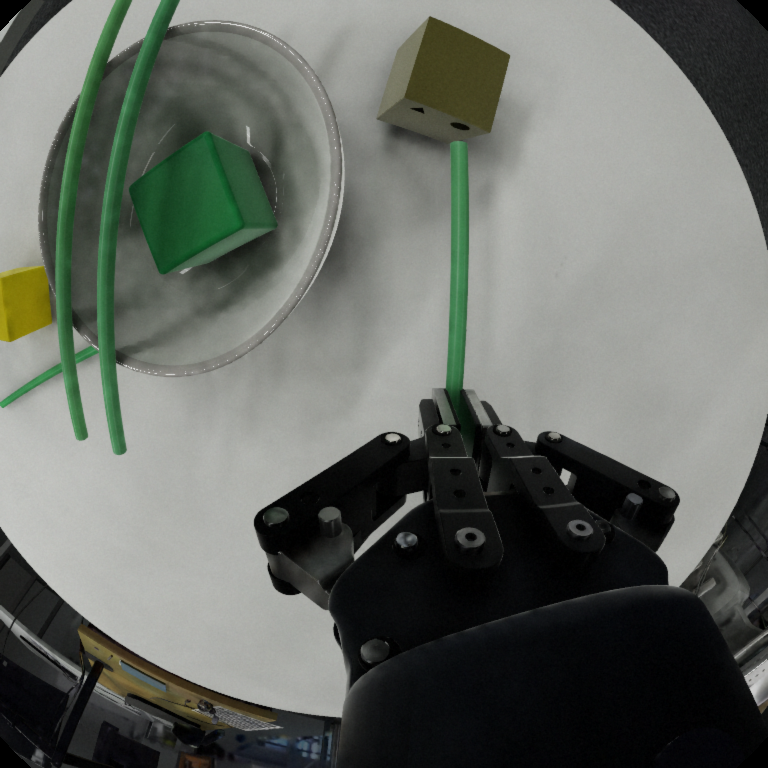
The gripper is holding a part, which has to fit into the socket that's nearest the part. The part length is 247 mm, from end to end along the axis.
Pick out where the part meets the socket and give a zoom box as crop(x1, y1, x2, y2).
crop(410, 110, 520, 220)
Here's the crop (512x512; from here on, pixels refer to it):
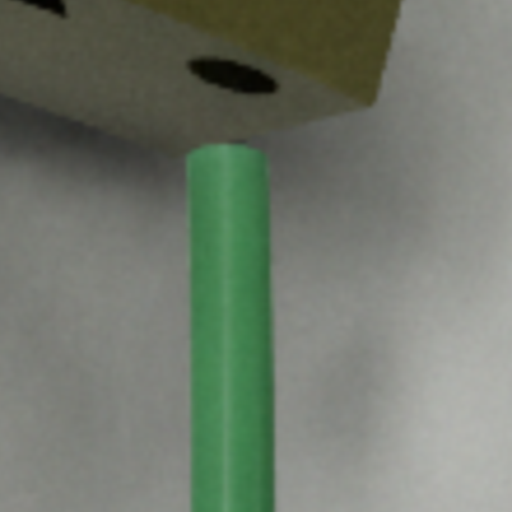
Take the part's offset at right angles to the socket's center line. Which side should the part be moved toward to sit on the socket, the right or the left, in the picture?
left
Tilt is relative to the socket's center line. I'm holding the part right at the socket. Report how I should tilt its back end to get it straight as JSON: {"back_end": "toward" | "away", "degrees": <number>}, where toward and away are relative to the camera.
{"back_end": "away", "degrees": 8}
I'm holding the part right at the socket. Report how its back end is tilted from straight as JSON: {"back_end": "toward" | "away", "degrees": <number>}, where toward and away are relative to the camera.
{"back_end": "toward", "degrees": 8}
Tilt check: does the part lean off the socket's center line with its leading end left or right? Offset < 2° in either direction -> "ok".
Left
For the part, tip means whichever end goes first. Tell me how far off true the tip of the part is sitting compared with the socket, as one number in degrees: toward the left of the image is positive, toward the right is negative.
14°
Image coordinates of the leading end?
(227, 160)
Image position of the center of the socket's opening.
(232, 76)
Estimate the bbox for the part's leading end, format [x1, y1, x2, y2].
[186, 144, 269, 175]
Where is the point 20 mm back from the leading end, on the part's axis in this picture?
(230, 346)
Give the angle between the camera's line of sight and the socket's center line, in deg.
71°
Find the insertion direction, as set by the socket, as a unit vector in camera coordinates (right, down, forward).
[0.25, -0.88, -0.40]
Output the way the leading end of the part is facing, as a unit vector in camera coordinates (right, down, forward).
[0.02, -0.96, -0.26]
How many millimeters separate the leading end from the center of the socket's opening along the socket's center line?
9.2 mm
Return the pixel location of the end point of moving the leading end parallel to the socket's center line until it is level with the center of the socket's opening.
(250, 79)
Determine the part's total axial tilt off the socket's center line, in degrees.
16°
